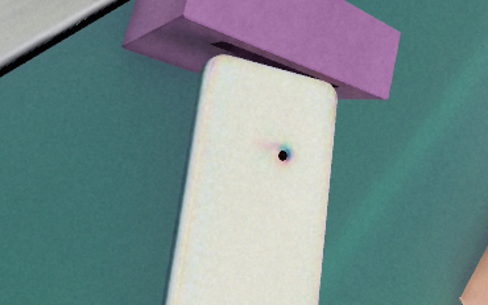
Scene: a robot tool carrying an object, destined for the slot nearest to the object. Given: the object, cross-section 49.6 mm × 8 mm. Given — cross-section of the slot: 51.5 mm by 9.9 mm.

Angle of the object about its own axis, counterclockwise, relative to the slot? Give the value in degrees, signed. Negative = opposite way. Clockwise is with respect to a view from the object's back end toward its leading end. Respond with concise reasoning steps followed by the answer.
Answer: Across its leading end, its midline runs from (213, 53) to (329, 84)
Matched to the slot, that would run from (215, 52) to (326, 84)
So it's rolled about 4° counterclockwise
Final answer: 4
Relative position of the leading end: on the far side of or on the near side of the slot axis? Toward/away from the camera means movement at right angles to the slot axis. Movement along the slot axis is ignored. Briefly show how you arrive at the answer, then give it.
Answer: Leading end at (276, 70), slot at (280, 67)
Gap along the axis ≈ 2.9 mm
Pushed straight in, it lands at (278, 61)
Its miss has a component of 5.0 px to the near side
Scale that way ≈ 0.66 px/mm
Offset = 5.0 / 0.66 = 7.6 mm
Final answer: Near side
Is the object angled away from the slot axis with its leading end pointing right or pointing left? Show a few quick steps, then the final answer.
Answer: Leading end at (276, 70)
50 mm back along its center line: (256, 225)
If it were straight, that would be at (240, 221)
The difference has a component of 16.7 px right
At about 3.19 px/mm, that's 16.7 / 3.19 = 5.2 mm
Its back end leans asin(5.2 / 50) = 6° that way, so its leading end points left
Final answer: Left
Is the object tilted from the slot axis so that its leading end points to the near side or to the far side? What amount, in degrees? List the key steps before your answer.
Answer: Leading end at (276, 70)
50 mm back along its center line: (256, 225)
If it were straight, that would be at (240, 221)
The difference has a component of 1.2 px to the near side
At about 0.63 px/mm, that's 1.2 / 0.63 = 1.9 mm
Its back end leans asin(1.9 / 50) = 2° that way, so its leading end points to the far side
Final answer: 2° to the far side
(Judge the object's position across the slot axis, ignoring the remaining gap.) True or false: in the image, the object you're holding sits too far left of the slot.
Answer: True
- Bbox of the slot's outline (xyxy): [210, 40, 341, 87]
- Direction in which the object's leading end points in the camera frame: [0.13, -0.97, 0.18]
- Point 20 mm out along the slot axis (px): (267, 122)
